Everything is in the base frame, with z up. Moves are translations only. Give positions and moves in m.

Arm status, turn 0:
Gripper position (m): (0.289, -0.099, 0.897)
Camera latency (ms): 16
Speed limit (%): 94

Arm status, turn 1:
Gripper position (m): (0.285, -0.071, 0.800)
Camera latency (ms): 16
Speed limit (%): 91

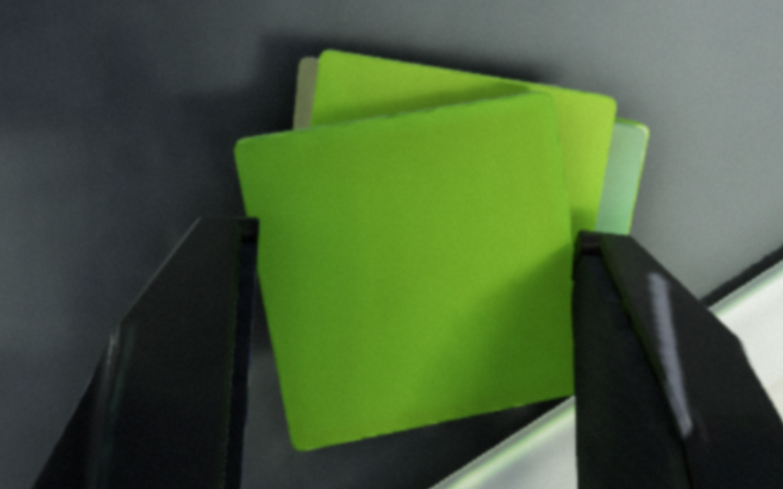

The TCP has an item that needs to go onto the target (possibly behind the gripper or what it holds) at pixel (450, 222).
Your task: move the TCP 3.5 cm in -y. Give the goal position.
(0.285, -0.106, 0.800)
